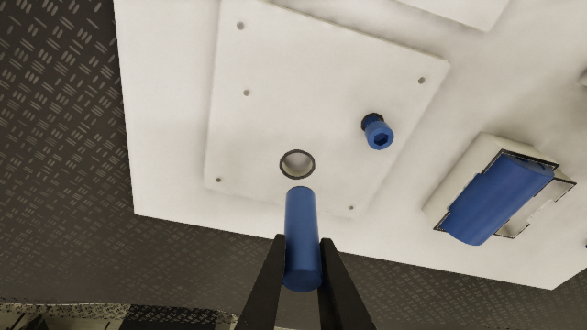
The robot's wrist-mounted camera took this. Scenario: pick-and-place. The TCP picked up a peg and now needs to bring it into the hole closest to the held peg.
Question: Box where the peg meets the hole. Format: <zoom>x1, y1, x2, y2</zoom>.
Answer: <zoom>190, 120, 360, 290</zoom>
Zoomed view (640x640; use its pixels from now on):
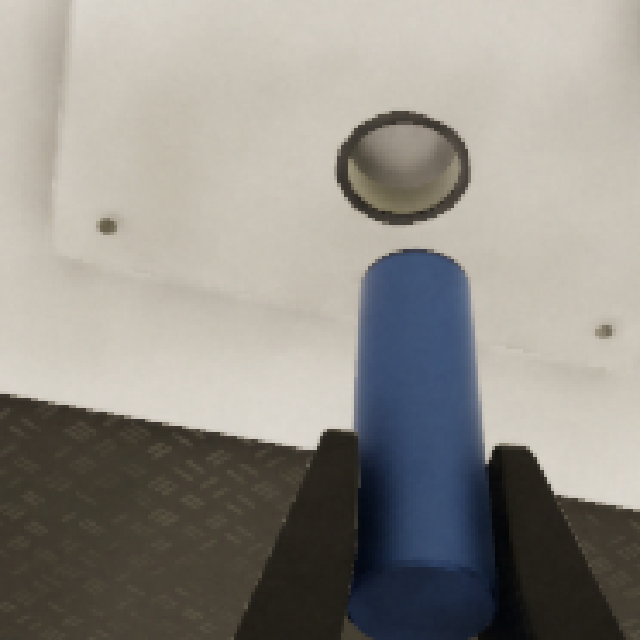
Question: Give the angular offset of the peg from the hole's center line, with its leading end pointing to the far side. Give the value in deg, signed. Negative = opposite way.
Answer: 0
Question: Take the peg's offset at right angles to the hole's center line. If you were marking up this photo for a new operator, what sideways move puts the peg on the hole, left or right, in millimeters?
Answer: Left, 1.3 mm
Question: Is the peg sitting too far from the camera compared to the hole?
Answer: Yes
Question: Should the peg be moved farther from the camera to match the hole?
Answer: No
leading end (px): [415, 289]
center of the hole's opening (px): [403, 171]
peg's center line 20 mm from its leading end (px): [417, 396]
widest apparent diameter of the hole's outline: 113 px
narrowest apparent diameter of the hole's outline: 93 px
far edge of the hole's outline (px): [404, 216]
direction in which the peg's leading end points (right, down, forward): [0.01, -0.57, 0.82]
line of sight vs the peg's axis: 42°
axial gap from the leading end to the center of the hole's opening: 24.3 mm
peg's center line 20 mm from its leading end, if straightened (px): [418, 395]
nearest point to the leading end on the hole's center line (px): [405, 269]
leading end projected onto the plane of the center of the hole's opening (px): [412, 189]
